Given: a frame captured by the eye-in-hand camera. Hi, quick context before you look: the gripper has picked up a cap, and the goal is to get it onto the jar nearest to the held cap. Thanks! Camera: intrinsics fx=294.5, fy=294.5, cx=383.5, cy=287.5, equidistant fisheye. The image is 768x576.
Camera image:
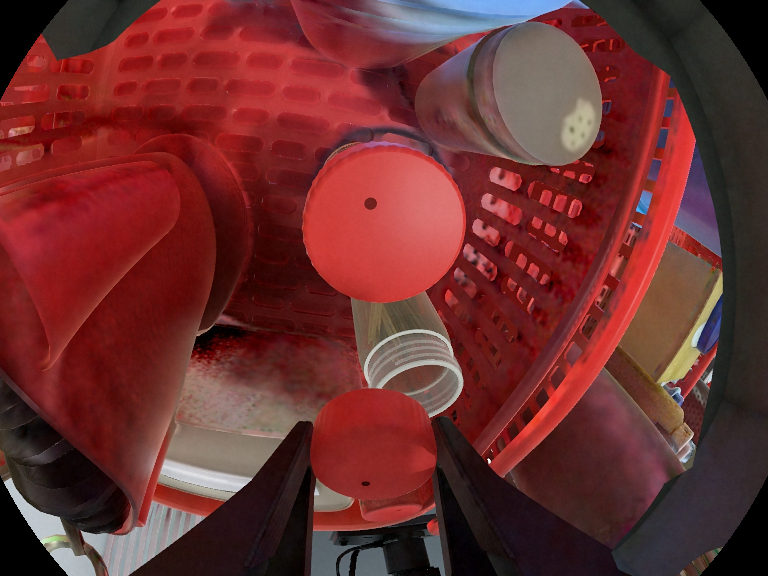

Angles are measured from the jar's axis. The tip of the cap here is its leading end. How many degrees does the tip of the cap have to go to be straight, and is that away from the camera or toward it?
14°, toward the camera
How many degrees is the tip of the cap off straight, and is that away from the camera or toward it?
14°, away from the camera
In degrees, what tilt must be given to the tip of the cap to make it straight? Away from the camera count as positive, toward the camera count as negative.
-14°
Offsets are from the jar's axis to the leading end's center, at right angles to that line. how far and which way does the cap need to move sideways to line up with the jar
20 mm right
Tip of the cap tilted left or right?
Right
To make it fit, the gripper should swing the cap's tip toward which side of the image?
Left
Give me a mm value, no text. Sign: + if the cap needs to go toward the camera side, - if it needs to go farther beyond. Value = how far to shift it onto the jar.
6
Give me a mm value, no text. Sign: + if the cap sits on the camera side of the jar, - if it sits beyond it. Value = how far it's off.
-6
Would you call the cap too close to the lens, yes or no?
No
